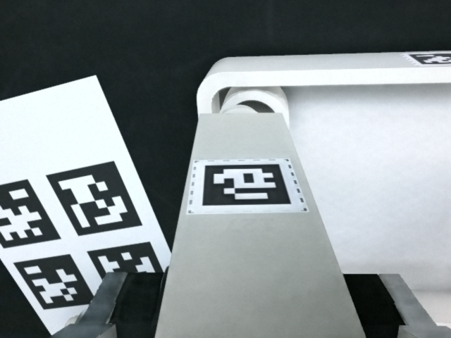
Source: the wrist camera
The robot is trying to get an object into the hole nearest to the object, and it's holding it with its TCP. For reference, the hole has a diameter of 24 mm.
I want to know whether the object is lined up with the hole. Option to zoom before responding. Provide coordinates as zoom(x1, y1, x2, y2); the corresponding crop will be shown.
zoom(160, 40, 320, 200)
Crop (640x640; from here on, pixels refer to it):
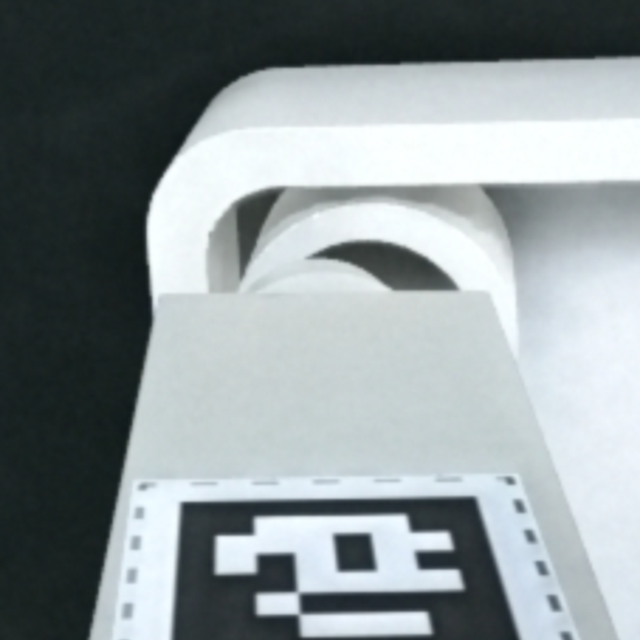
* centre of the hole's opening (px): (368, 344)
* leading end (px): (316, 343)
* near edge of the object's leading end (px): (332, 256)
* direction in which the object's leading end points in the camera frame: [0.01, -0.46, 0.89]
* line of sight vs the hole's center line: 22°
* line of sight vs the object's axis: 21°
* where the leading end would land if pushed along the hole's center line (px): (321, 323)
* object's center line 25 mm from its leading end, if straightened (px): (293, 440)
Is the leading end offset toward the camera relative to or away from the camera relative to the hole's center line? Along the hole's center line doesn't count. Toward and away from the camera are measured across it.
toward
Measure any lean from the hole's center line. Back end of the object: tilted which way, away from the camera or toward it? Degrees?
Toward the camera, 2°
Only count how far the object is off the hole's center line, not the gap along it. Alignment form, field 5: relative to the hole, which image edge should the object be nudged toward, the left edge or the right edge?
Right edge
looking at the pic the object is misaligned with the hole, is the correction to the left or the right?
to the right
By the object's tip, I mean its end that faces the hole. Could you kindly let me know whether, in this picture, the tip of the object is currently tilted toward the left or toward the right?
The tip is tilted toward the left.
